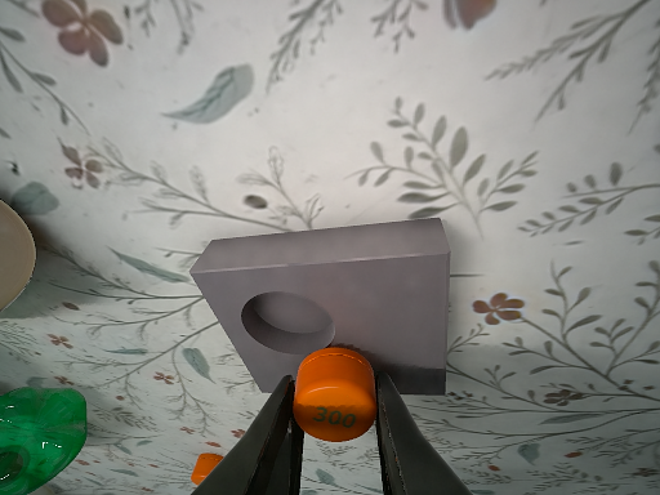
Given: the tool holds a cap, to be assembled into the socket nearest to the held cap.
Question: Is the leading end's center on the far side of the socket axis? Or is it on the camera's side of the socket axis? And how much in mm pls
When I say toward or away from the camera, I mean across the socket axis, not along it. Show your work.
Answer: Leading end at (335, 376), socket at (287, 325)
Gap along the axis ≈ 6.4 mm
Pushed straight in, it lands at (337, 362)
Its miss has a component of 26.7 px away from the camera
Scale that way ≈ 1.51 px/mm
Offset = 26.7 / 1.51 = 17.7 mm
Answer: far side, 17.7 mm
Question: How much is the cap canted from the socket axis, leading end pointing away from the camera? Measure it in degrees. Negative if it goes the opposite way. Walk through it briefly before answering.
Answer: Leading end at (335, 376)
10 mm back along its center line: (335, 398)
If it were straight, that would be at (332, 401)
The difference has a component of 3.3 px towards the camera
At about 1.36 px/mm, that's 3.3 / 1.36 = 2.4 mm
Its rear end leans asin(2.4 / 10) = 14° that way, so its leading end points away from the camera
Answer: 14
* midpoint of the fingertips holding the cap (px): (337, 388)
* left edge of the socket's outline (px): (241, 316)
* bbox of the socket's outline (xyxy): [241, 291, 334, 354]
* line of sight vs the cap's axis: 46°
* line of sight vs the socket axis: 53°
